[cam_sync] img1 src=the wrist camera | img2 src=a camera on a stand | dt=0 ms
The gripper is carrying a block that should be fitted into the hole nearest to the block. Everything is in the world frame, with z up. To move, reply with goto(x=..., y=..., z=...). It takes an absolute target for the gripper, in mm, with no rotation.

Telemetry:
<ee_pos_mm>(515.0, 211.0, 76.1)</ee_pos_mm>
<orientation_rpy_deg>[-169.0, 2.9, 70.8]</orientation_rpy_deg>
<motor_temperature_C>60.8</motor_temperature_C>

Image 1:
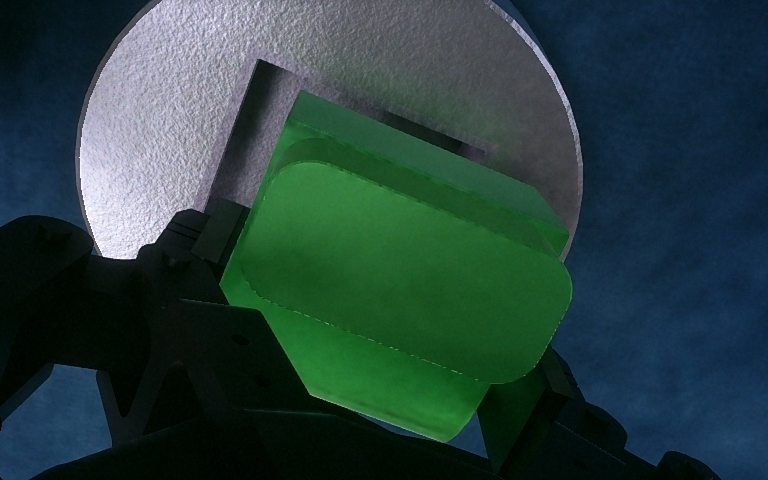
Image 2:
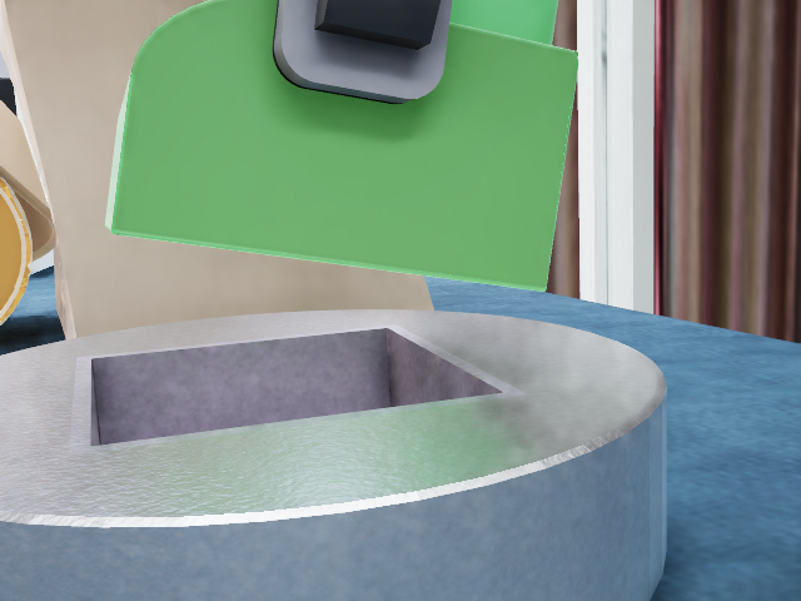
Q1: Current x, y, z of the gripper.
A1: (515.0, 211.0, 76.1)
